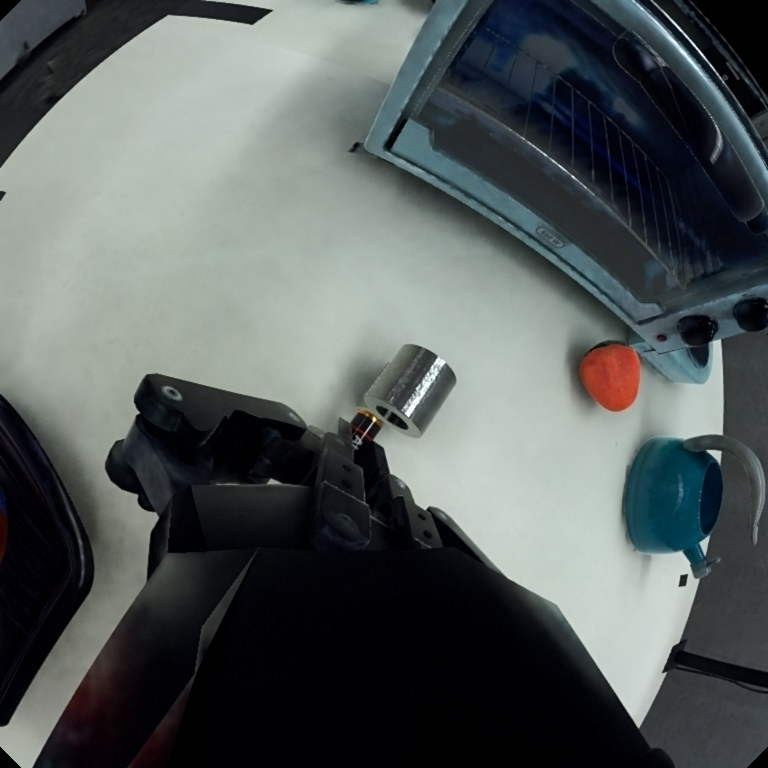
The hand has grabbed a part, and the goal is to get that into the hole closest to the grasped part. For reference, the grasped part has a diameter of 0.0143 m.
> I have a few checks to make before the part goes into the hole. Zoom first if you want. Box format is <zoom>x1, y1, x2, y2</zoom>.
<zoom>330, 350, 440, 460</zoom>
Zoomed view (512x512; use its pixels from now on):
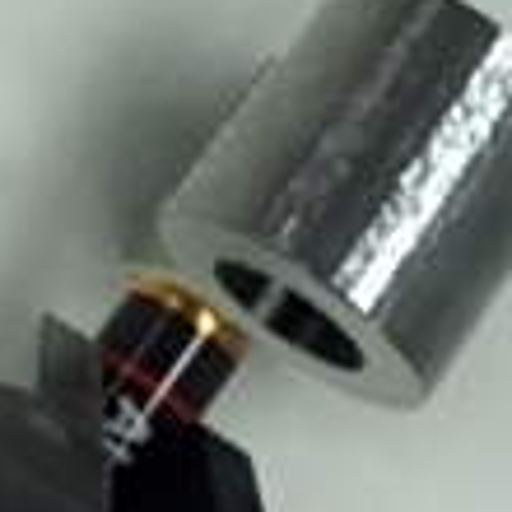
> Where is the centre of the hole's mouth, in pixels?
(288, 316)
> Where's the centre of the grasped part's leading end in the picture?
(193, 312)
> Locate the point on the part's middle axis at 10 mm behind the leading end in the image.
(138, 390)
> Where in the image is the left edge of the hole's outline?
(213, 262)
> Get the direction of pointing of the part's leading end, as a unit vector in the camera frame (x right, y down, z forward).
[0.55, -0.77, 0.32]
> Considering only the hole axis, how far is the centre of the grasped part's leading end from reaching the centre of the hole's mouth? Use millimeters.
6.7 mm
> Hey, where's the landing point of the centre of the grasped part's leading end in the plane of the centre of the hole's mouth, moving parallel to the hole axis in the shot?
(230, 261)
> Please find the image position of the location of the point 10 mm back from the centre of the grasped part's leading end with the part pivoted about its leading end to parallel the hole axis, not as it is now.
(137, 389)
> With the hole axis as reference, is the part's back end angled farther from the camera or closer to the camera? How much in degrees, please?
0°
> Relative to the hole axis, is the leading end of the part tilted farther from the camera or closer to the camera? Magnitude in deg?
0°
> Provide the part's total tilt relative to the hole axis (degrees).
1°
